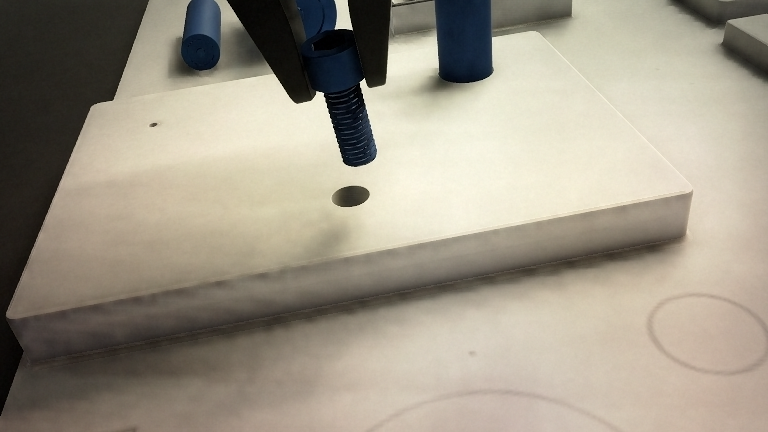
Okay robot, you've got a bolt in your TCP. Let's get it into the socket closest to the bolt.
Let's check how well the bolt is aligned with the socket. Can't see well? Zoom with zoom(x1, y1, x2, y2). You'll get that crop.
zoom(210, 30, 470, 290)
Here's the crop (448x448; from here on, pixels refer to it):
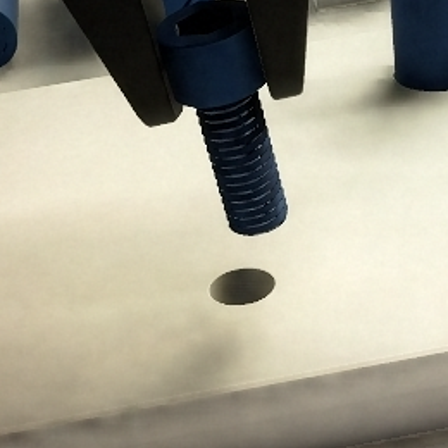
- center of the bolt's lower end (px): [259, 219]
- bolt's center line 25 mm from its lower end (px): [212, 48]
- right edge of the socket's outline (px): [274, 280]
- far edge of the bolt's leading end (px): [256, 203]
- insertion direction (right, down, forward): [0.11, 0.81, 0.57]
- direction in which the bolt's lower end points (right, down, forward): [0.20, 0.76, 0.61]
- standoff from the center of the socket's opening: 11.3 mm
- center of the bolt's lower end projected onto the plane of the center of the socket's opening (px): [269, 290]
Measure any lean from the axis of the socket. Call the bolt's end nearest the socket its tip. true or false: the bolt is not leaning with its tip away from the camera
false
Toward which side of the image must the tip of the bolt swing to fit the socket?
Left
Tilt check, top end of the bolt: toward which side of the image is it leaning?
Left
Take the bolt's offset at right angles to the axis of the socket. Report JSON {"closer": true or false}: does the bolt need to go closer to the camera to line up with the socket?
{"closer": false}
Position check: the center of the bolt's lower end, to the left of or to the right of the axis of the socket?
right
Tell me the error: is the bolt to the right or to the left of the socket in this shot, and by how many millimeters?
To the right, 3.7 millimeters
